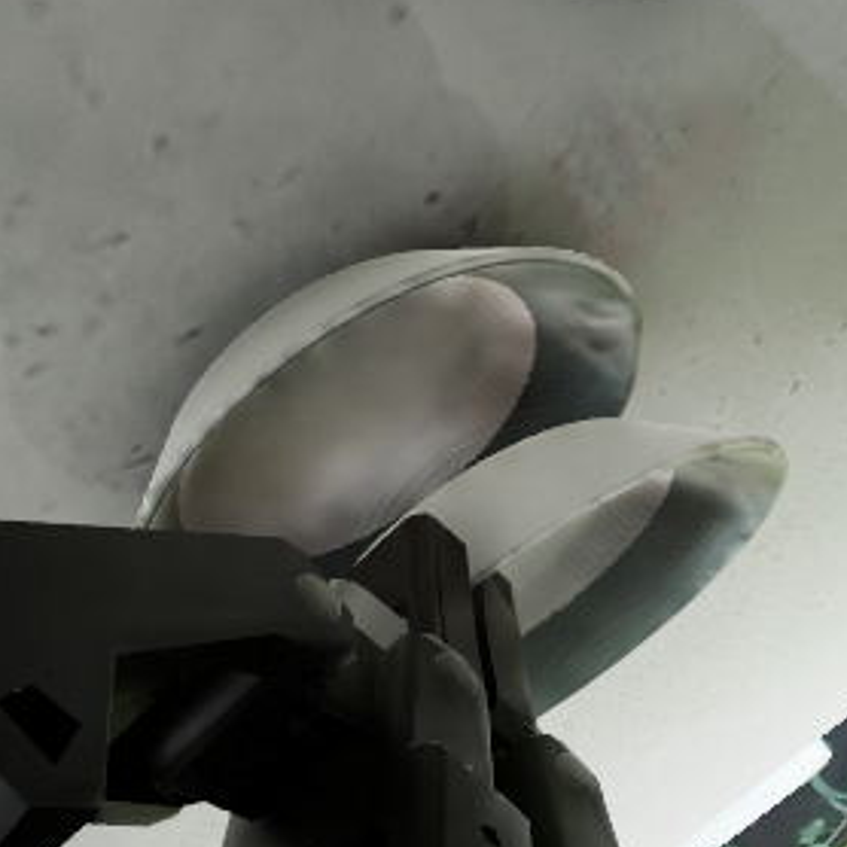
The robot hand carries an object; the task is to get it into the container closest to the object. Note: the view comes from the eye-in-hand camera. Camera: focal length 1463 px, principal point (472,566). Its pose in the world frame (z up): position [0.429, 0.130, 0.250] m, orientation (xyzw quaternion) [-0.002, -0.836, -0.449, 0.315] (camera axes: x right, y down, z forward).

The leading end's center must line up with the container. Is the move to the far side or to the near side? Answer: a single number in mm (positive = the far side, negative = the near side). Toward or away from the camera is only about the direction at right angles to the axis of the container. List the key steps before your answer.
Leading end at (471,538), container at (401,480)
Gap along the axis ≈ 11.8 mm
Pushed straight in, it lands at (431,481)
Its miss has a component of 18.2 px to the far side
Scale that way ≈ 3.01 px/mm
Offset = 18.2 / 3.01 = 6.0 mm
Final answer: -6.0
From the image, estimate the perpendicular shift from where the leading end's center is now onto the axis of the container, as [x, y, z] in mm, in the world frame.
[6.4, -2.9, 0.0]
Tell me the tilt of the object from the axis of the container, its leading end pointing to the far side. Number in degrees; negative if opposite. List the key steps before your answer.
If it were straight, the object would be seen about 66° from end-on
It's seen about 71° from end-on
Its back end leans 71 - 66 = 5° to the far side, so its leading end points to the near side
Final answer: -5
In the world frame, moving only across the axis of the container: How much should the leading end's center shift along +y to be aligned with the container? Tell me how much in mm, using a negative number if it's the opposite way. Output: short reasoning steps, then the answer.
Move right ≈ -3.6 mm, along [-0.82, -0.57, 0.00]
Move to the far side ≈ -6.1 mm, along [-0.57, 0.82, 0.00]
y: -3.6 × -0.57 + -6.1 × 0.82 = -2.9 mm
Final answer: -2.9
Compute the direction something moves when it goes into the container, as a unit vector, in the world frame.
[0.00, 0.00, -1.00]
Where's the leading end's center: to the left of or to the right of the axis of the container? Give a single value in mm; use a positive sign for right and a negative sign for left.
3.6
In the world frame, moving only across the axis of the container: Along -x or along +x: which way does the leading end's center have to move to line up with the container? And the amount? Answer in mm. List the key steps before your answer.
Move right ≈ -3.6 mm, along [-0.82, -0.57, 0.00]
Move to the far side ≈ -6.1 mm, along [-0.57, 0.82, 0.00]
x: -3.6 × -0.82 + -6.1 × -0.57 = 6.4 mm
Final answer: 6.4 mm +x
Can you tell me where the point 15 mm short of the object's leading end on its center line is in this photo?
(527,615)
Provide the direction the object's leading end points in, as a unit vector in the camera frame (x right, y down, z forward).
[-0.55, -0.78, 0.30]
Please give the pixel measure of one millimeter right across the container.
6.6
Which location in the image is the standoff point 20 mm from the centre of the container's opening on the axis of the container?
(471,579)
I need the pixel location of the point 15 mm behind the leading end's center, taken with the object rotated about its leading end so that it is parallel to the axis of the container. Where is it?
(524,613)
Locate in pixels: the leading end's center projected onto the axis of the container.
(442,538)
